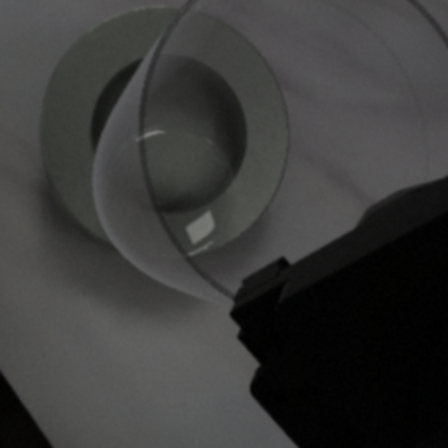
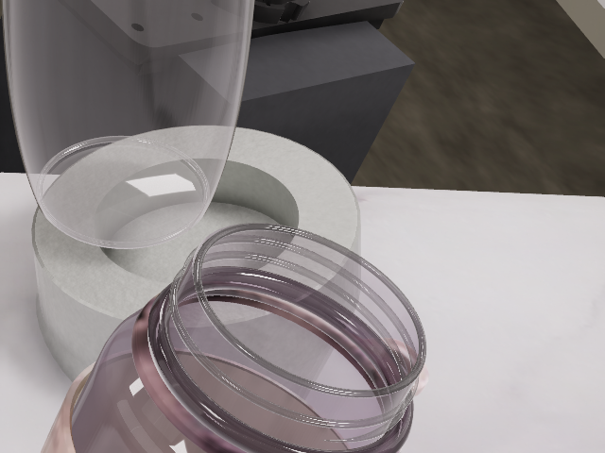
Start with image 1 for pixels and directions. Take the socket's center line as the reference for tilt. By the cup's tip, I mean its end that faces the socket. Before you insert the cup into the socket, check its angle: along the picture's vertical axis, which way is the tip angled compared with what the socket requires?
Down
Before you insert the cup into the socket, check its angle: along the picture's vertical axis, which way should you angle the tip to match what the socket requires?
Up
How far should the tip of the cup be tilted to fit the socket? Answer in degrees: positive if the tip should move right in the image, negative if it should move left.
+2°
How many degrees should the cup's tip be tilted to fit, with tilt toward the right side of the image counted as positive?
2°
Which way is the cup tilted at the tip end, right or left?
Left
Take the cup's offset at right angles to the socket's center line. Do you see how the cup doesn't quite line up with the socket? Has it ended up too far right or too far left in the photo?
It's ended up too far left.
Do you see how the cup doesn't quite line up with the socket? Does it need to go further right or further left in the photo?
It needs to go further right.
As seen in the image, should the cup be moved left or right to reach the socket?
Right
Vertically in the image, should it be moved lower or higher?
Higher
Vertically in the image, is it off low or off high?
Low
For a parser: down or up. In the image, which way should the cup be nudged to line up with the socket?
up
